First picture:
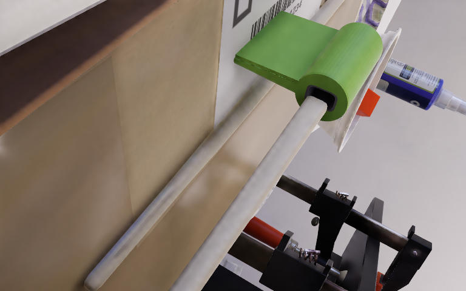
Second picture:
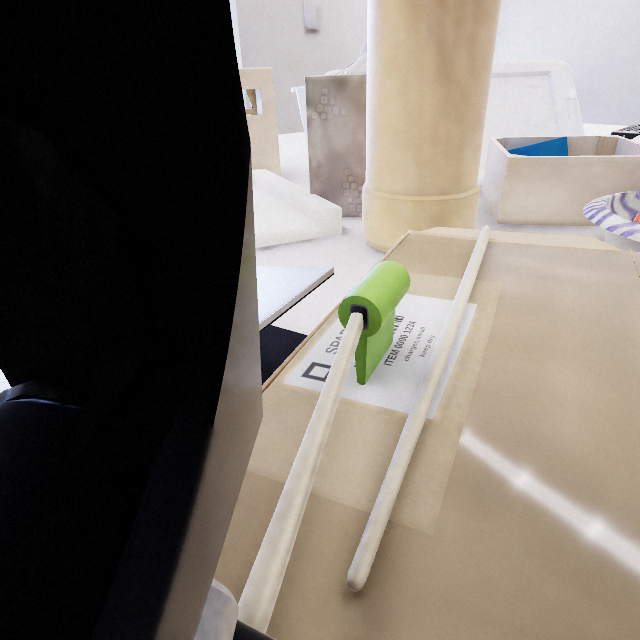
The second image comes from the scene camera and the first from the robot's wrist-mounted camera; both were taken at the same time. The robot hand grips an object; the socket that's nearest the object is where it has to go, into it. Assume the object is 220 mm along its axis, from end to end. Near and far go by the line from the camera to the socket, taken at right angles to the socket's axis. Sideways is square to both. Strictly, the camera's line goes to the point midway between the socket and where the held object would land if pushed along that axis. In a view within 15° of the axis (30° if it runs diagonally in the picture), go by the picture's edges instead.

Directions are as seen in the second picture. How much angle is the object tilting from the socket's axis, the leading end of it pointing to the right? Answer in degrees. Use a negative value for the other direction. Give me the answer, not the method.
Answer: -11
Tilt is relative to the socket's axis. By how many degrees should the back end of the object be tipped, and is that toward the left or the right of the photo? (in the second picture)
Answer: 11°, toward the left.
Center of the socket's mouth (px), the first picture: x=320, y=98
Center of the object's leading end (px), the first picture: x=317, y=102
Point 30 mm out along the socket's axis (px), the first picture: x=264, y=177
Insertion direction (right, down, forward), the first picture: [0.50, -0.60, 0.63]
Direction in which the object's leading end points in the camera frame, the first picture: [0.54, -0.70, 0.46]
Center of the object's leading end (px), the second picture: x=357, y=320
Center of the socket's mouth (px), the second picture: x=359, y=317
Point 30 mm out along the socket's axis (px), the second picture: x=311, y=374
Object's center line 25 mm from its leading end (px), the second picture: x=338, y=374
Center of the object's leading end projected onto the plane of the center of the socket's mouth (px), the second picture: x=359, y=317
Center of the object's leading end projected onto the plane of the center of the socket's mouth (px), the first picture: x=320, y=98
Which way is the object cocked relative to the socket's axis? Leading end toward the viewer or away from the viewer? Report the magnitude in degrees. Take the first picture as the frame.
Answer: 12 degrees toward
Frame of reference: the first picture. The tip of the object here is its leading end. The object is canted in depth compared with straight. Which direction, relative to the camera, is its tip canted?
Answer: Toward the camera
